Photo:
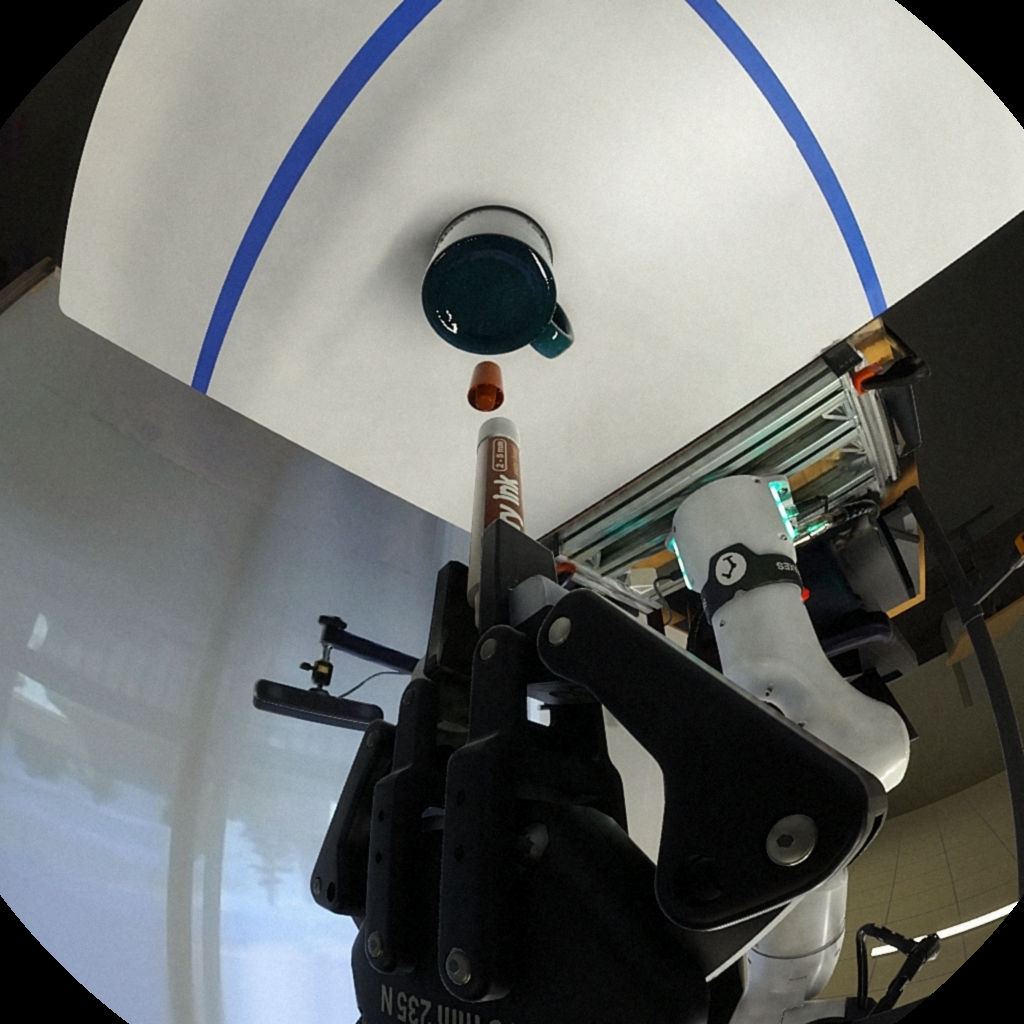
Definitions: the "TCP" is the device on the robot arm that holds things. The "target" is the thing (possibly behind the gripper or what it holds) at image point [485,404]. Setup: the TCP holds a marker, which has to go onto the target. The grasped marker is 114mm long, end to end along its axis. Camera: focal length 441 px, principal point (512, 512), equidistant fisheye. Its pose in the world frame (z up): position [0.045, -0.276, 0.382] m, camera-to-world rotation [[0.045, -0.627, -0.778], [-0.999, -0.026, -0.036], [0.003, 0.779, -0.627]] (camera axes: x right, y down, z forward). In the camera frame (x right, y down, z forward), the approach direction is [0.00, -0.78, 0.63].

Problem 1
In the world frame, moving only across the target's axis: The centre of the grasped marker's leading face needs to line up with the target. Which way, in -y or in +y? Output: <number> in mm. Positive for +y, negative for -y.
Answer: 6.8

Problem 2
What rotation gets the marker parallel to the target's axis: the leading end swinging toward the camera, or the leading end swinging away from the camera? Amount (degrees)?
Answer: 12.7° toward

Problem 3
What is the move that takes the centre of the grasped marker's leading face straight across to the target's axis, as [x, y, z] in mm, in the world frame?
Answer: [-0.2, 6.8, 0.0]

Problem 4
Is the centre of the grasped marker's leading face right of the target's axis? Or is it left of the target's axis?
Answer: Right

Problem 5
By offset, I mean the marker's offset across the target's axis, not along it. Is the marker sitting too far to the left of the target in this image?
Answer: No

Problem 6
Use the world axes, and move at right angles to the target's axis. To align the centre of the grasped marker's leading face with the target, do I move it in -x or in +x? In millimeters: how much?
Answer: 0.2 mm -x

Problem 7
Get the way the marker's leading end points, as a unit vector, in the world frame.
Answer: [-0.22, 0.01, -0.98]
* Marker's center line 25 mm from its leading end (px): (498, 465)
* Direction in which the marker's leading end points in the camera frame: [-0.02, -0.62, 0.78]
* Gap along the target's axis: 22.0 mm
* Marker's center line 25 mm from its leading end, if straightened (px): (497, 476)
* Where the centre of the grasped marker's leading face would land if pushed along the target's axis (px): (499, 404)
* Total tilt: 12.7°
